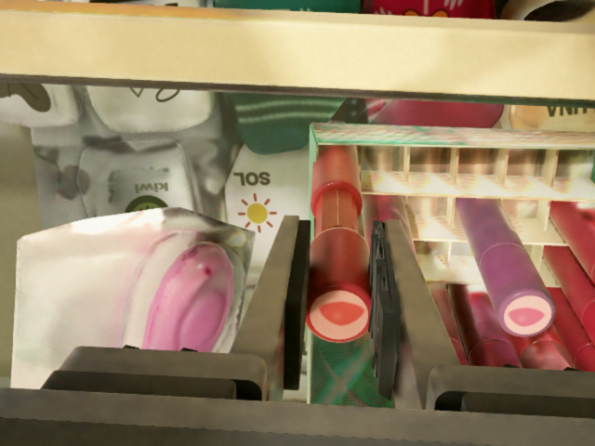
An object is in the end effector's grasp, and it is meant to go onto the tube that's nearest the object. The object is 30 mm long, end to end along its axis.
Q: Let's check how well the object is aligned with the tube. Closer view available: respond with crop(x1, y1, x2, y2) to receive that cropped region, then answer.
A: crop(260, 180, 410, 330)
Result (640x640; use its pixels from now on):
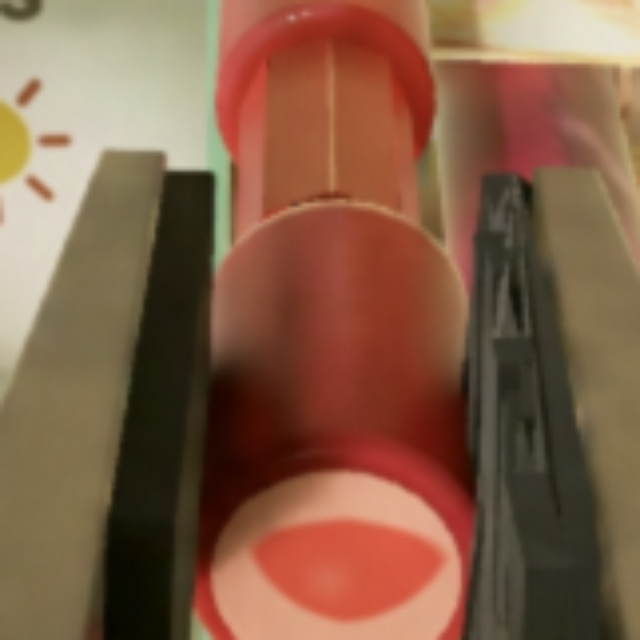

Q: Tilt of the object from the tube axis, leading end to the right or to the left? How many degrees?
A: right, 1°

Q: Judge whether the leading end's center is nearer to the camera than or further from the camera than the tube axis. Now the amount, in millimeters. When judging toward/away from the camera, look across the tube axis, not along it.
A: nearer, 2.2 mm

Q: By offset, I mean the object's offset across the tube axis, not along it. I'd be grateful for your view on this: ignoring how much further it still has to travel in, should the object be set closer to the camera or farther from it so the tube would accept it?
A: farther

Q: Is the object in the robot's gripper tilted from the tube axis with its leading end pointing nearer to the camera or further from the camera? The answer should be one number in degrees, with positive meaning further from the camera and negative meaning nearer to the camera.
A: 1

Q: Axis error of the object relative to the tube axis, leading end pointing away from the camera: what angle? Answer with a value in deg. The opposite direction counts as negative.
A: 1

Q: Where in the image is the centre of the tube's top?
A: [329, 275]

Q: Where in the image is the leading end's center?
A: [337, 315]

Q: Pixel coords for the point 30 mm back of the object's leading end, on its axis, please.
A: [336, 576]

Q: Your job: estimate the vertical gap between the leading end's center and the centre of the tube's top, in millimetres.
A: 9.5 mm

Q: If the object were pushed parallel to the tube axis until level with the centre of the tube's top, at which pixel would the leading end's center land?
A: [335, 246]

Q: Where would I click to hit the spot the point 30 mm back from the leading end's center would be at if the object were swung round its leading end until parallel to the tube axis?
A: [343, 581]

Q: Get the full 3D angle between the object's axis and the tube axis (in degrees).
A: 1°
